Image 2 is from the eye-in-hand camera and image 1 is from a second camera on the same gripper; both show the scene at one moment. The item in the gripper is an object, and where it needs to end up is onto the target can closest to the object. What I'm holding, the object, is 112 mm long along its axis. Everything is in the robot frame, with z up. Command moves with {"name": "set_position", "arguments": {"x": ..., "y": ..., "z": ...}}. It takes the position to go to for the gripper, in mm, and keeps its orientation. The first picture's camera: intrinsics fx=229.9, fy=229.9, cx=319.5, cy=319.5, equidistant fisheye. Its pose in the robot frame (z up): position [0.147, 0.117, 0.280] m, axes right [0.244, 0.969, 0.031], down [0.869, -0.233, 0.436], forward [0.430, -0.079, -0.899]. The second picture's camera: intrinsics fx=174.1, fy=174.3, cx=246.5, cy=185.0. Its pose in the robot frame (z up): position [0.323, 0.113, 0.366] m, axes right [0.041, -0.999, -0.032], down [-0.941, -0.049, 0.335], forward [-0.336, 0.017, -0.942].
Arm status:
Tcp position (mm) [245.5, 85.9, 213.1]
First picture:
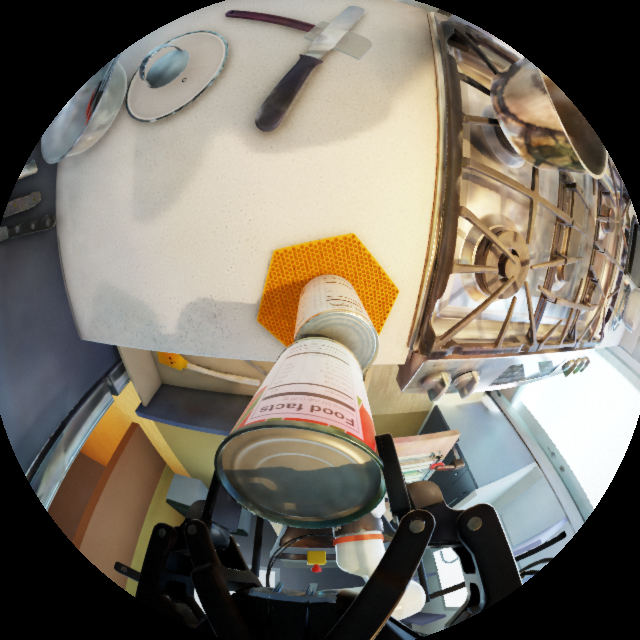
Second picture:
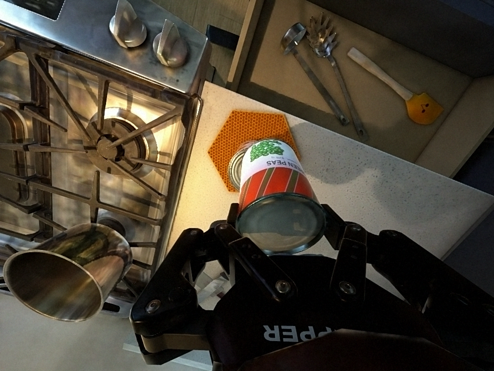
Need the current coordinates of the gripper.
[245.5, 85.9, 213.1]
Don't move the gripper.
{"name": "set_position", "arguments": {"x": 245.5, "y": 85.9, "z": 213.1}}
